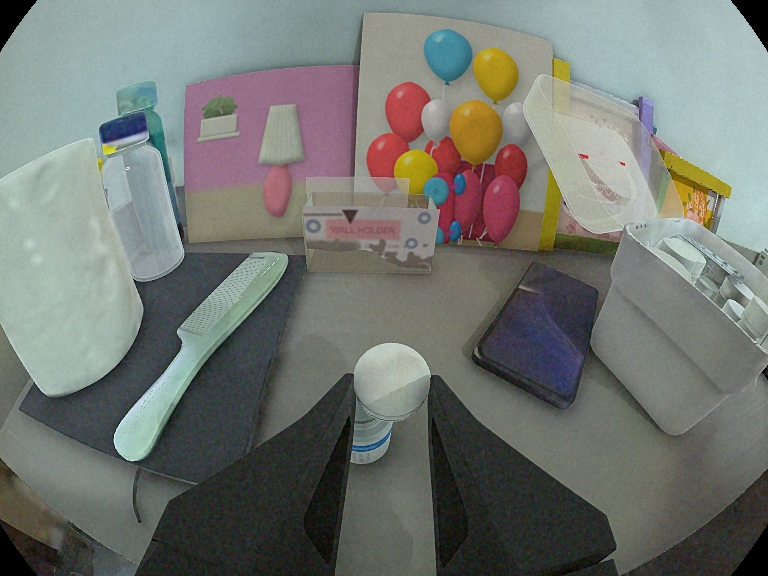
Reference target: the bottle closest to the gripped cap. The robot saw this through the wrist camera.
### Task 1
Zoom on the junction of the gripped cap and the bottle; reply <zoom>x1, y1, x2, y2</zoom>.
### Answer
<zoom>280, 300, 450, 470</zoom>
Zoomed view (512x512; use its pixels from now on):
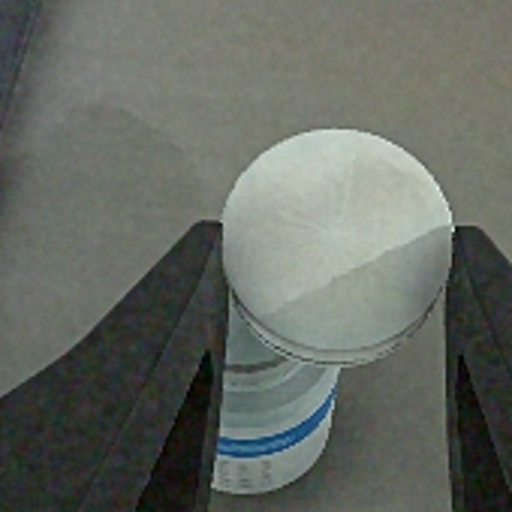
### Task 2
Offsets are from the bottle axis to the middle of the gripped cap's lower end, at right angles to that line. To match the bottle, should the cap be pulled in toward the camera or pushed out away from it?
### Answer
Pushed out
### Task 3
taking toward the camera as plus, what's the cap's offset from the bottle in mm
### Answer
+1.5 mm
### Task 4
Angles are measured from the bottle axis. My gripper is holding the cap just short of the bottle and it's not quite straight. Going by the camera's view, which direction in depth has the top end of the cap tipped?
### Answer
Toward the camera
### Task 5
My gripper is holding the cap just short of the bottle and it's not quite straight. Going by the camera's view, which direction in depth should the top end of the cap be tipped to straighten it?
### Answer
Away from the camera
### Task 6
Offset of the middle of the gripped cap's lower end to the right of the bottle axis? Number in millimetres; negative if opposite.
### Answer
11.7
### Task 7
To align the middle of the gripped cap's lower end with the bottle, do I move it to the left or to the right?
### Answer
left
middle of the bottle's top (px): (242, 306)
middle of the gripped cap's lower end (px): (334, 259)
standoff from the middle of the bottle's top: 14.8 mm
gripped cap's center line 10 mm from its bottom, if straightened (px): (339, 212)
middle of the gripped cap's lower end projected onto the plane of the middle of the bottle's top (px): (327, 318)
